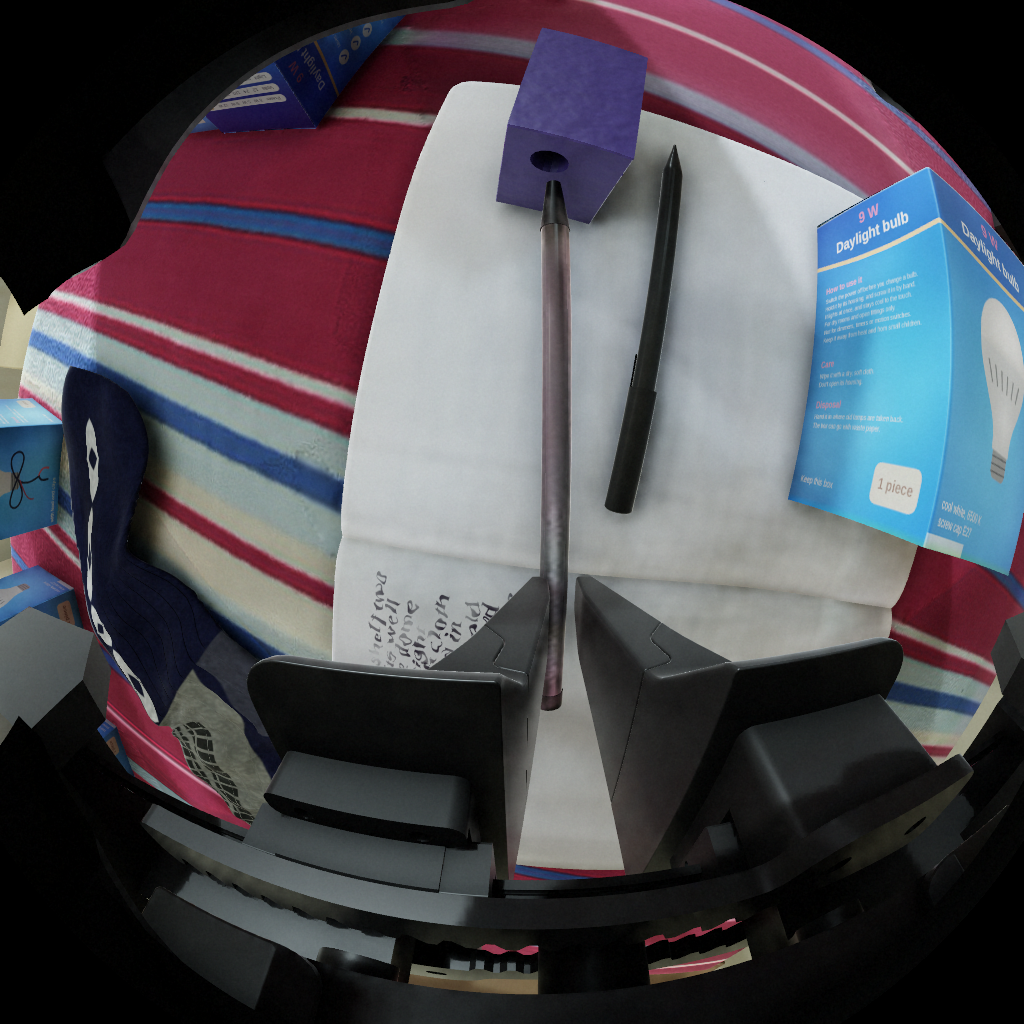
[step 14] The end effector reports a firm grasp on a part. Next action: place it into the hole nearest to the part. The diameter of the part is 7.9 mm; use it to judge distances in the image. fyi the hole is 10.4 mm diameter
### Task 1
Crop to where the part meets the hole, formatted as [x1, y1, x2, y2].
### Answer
[440, 100, 610, 270]
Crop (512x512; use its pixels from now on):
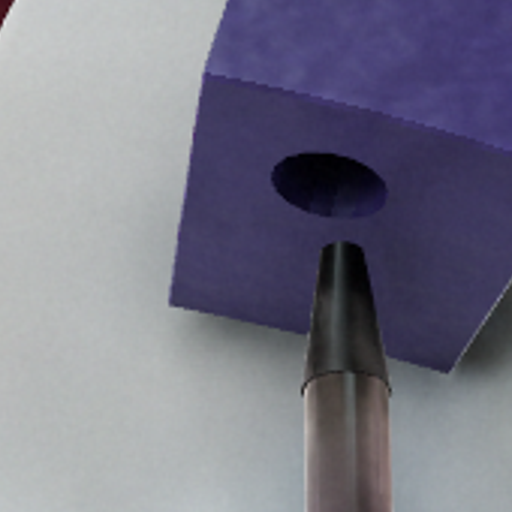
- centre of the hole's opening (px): [329, 186]
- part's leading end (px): [341, 245]
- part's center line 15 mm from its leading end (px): [346, 373]
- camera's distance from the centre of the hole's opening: 12.6 cm
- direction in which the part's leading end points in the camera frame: [0.01, -0.99, -0.16]
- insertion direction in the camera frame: [0.20, -0.96, -0.19]
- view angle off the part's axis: 54°
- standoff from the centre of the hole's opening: 3.0 mm
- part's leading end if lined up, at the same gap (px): [323, 210]
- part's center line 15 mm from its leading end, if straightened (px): [311, 371]
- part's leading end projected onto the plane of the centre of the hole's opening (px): [347, 221]
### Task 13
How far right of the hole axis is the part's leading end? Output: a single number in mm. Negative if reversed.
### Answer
+2.3
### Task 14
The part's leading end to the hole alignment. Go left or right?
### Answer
left
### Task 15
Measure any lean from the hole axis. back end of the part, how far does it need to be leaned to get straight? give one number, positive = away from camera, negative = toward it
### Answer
+3°
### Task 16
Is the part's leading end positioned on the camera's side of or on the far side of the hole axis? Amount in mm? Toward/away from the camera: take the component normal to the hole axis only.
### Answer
5.2 mm to the far side
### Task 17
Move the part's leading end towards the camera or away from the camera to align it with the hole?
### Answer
towards
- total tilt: 12°
